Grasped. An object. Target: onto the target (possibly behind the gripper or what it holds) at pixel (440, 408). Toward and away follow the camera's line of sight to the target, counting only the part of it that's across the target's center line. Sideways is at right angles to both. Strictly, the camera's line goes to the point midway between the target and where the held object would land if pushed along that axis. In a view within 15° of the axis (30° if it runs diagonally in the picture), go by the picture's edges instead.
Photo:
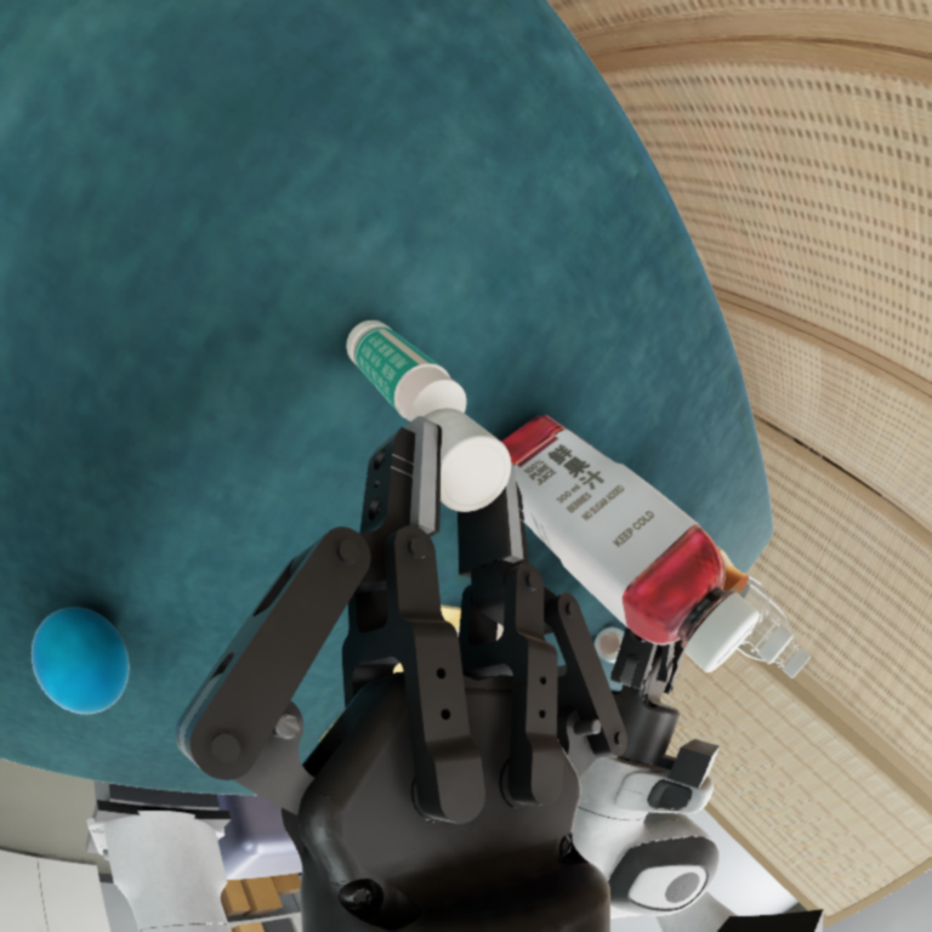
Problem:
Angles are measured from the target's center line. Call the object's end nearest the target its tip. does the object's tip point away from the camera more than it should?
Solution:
yes
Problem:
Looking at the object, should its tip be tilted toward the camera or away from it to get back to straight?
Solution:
toward
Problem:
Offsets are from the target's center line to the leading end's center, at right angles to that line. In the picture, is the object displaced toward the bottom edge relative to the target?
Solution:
Yes
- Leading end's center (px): (442, 442)
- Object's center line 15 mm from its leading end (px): (460, 460)
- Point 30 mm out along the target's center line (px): (482, 447)
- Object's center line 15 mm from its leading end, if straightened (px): (463, 464)
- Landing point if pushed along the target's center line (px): (427, 427)
